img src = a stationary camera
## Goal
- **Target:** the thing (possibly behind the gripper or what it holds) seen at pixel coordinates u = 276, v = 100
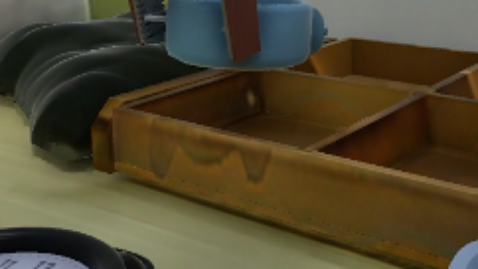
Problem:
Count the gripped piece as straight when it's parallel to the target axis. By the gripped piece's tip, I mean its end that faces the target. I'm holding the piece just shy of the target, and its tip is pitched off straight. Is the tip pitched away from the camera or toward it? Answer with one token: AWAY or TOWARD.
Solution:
TOWARD

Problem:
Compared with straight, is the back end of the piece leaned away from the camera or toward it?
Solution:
Away from the camera

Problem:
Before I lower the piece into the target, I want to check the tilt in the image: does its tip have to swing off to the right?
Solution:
Yes

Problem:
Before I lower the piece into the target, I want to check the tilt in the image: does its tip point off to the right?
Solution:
No

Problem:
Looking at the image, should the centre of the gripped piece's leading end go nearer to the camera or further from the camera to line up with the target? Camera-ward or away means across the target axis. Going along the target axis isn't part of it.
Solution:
nearer
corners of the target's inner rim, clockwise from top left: (126, 107), (258, 67), (418, 92), (304, 148)
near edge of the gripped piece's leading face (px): (236, 70)
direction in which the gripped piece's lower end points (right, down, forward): [-0.06, 1.00, 0.08]
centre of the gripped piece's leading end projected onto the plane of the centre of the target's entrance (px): (238, 91)
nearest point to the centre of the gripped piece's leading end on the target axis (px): (276, 67)
